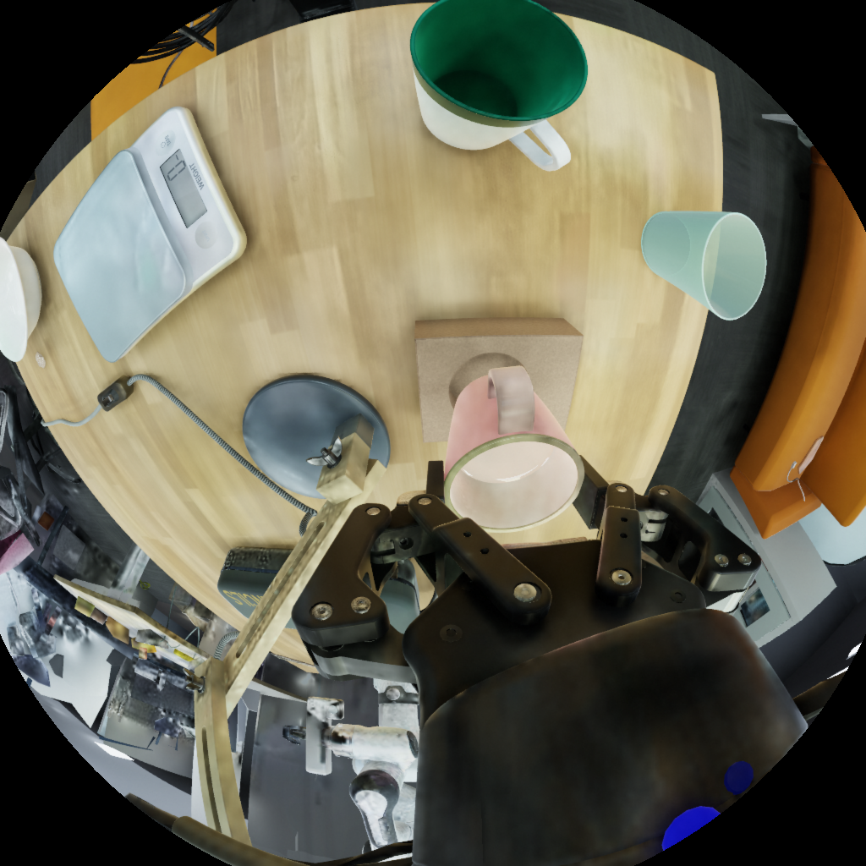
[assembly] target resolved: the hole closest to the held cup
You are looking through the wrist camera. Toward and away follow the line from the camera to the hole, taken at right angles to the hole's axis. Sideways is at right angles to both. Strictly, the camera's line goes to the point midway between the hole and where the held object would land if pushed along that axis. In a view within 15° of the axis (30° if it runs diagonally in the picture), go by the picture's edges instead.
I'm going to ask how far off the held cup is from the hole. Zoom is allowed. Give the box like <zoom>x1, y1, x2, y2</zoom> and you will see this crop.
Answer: <zoom>330, 310, 640, 620</zoom>
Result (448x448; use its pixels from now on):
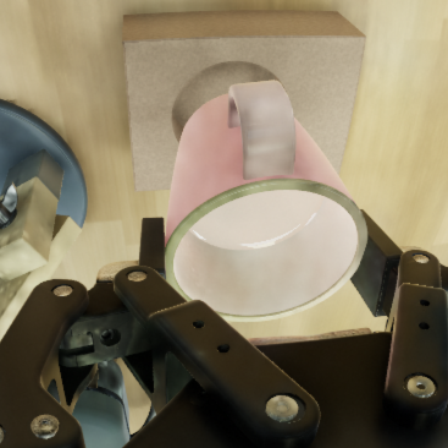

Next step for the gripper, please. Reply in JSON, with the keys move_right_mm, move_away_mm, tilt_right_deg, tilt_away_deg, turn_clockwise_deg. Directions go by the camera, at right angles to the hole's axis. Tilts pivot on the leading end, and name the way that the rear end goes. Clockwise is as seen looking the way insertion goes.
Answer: {"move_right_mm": 0.8, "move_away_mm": 12.2, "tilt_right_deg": 3, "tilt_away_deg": 0, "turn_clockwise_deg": 0}

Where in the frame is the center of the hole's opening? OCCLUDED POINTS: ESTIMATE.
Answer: (231, 116)

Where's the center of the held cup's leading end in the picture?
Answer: (239, 142)

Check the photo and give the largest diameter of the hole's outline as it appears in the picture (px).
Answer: 119

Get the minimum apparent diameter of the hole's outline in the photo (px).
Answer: 102

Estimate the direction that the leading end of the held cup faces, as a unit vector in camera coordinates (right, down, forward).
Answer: [0.01, -0.63, 0.78]

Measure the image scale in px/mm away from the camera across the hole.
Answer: 1.7

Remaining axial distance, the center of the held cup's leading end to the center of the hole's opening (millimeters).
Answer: 40.1 mm

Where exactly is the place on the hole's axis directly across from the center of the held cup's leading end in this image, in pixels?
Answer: (248, 163)

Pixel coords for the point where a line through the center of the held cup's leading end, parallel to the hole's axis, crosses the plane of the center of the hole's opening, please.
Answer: (222, 97)
